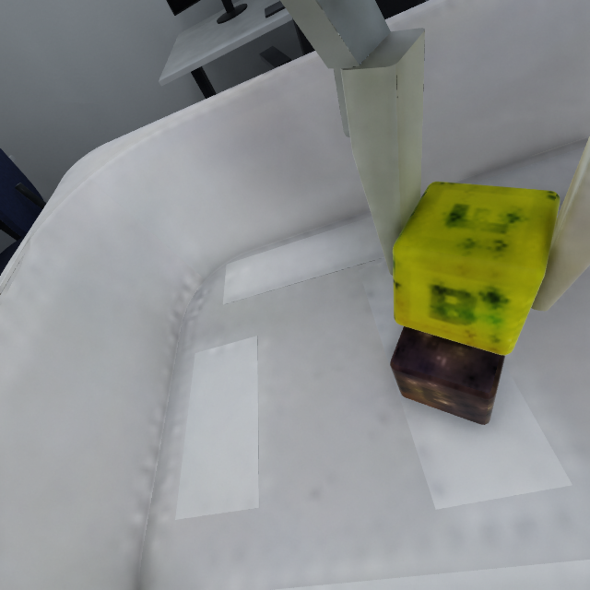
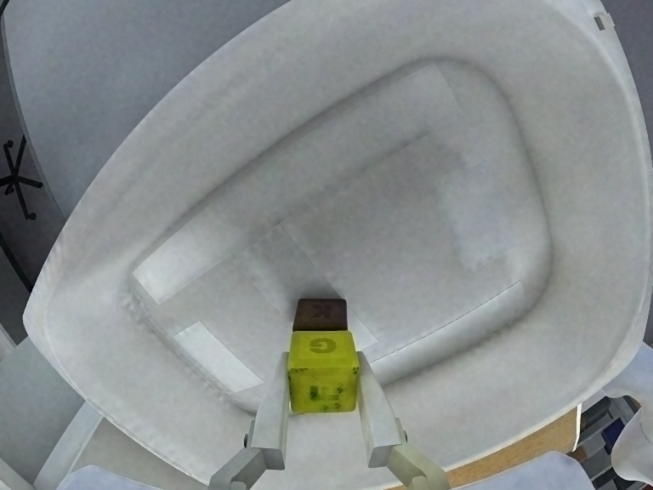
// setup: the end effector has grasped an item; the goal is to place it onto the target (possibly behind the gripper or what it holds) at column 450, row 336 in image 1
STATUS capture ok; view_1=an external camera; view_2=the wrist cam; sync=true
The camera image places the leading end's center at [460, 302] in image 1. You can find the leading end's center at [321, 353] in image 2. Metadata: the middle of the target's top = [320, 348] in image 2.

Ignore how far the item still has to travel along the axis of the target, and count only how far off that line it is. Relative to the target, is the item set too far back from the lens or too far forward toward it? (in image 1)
Too far back from the lens, 7.0 mm.
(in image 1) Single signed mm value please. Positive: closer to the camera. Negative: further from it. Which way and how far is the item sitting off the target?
-7.0
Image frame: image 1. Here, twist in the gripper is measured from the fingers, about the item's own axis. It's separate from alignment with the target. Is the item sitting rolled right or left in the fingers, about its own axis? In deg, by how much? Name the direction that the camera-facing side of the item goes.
1 degree right
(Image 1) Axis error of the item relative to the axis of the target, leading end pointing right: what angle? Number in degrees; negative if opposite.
-7
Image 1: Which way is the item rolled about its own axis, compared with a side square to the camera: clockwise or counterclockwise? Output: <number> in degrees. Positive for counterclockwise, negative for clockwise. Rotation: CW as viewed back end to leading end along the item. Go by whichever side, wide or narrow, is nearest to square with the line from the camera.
-7
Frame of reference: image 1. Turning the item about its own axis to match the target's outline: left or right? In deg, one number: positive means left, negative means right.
-1
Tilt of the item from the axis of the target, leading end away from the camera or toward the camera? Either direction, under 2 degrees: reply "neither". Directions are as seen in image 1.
Toward
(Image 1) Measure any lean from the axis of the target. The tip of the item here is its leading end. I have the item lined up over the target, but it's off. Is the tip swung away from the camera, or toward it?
Toward the camera.
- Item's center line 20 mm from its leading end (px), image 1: [468, 260]
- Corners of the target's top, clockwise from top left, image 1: [417, 290], [513, 308], [492, 396], [388, 364]
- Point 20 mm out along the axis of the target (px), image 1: [448, 308]
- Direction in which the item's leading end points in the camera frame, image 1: [0.22, 0.67, 0.71]
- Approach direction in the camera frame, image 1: [0.36, 0.56, 0.75]
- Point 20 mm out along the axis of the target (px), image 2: [318, 370]
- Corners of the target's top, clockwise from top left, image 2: [292, 328], [346, 329], [345, 365], [296, 364]
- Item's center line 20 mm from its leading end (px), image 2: [322, 373]
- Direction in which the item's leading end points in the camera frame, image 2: [-0.04, -0.24, 0.97]
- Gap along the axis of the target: 1.26 cm
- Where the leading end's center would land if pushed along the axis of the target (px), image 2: [322, 340]
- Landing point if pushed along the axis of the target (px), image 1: [460, 320]
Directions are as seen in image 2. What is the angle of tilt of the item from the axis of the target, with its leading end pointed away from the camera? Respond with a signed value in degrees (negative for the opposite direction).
10
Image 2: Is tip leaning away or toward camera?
away
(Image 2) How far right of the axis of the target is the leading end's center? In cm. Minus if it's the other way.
0.13
